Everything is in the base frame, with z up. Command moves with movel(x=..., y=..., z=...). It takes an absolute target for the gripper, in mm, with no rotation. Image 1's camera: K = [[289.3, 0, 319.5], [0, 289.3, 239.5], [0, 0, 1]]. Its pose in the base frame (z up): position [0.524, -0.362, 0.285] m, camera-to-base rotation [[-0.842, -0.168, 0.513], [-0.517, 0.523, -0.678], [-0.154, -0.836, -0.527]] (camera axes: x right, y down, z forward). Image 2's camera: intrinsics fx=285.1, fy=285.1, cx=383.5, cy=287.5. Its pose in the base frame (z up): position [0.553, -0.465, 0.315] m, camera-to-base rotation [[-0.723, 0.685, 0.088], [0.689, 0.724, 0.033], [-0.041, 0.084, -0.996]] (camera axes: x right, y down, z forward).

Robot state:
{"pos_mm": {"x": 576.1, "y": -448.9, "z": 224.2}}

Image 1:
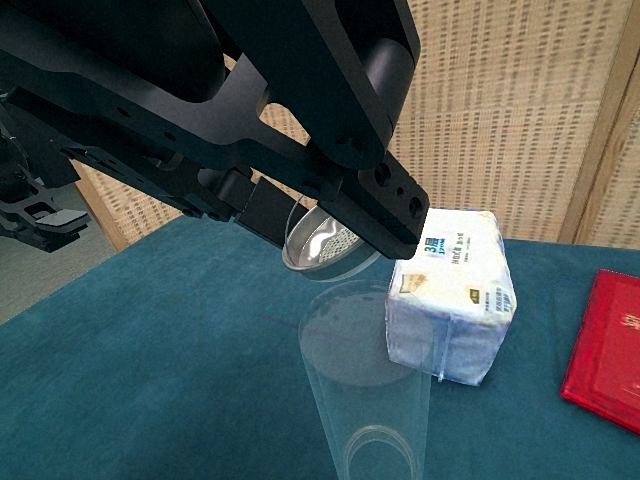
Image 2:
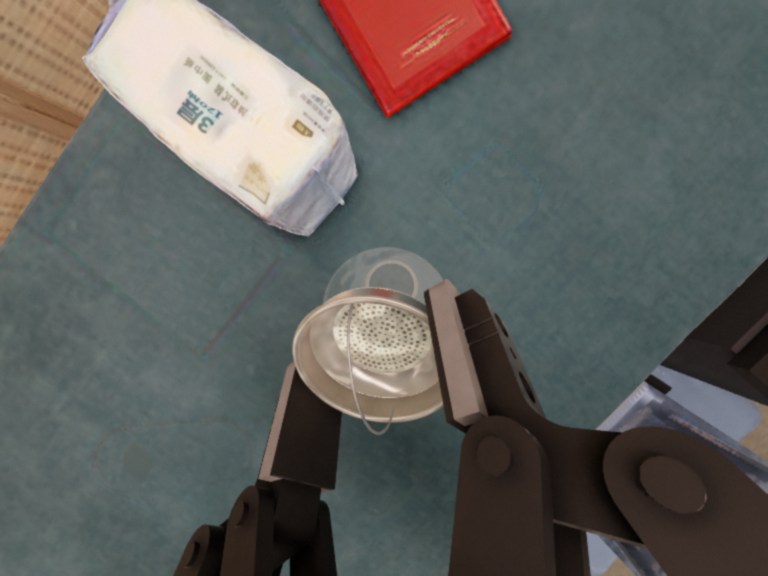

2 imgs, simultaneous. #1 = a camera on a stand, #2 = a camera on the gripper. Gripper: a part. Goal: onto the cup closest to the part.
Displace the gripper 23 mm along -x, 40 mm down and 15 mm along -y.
movel(x=553.1, y=-463.9, z=184.2)
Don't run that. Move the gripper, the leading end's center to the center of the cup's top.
movel(x=575.6, y=-449.1, z=177.6)
